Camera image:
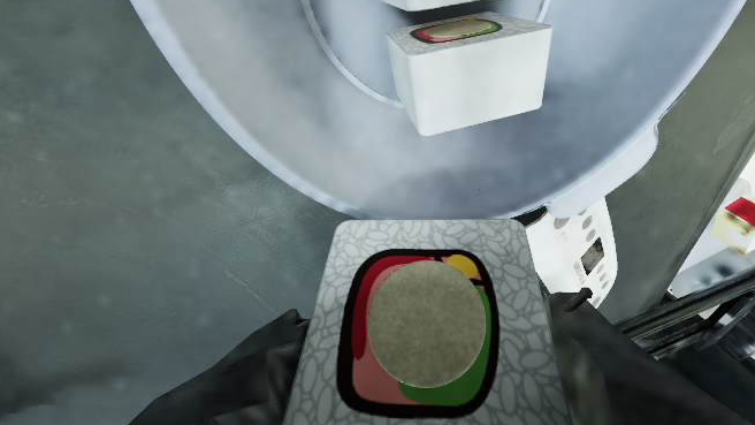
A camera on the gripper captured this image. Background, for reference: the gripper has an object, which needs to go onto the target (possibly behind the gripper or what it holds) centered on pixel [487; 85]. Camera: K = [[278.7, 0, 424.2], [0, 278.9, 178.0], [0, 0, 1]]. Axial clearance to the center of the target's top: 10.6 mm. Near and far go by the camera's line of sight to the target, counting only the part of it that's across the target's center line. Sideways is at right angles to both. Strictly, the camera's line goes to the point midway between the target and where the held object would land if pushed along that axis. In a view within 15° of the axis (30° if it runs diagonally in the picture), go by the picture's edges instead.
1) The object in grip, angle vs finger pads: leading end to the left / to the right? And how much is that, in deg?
1° right
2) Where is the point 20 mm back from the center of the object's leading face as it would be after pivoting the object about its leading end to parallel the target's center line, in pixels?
(458, 220)
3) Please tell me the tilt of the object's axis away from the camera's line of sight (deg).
45
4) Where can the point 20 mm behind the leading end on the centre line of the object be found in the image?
(426, 236)
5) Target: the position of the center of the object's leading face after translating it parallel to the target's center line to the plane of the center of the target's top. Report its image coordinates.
(418, 143)
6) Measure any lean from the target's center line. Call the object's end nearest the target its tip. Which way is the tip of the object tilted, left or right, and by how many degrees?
Right, 21 degrees
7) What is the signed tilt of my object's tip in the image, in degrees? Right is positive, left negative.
21°
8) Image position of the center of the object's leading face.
(428, 164)
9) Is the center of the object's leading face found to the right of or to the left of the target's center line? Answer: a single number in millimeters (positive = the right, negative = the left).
-23.5
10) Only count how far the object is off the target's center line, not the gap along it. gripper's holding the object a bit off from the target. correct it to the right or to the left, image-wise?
to the right
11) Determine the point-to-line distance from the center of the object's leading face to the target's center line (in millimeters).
23.5
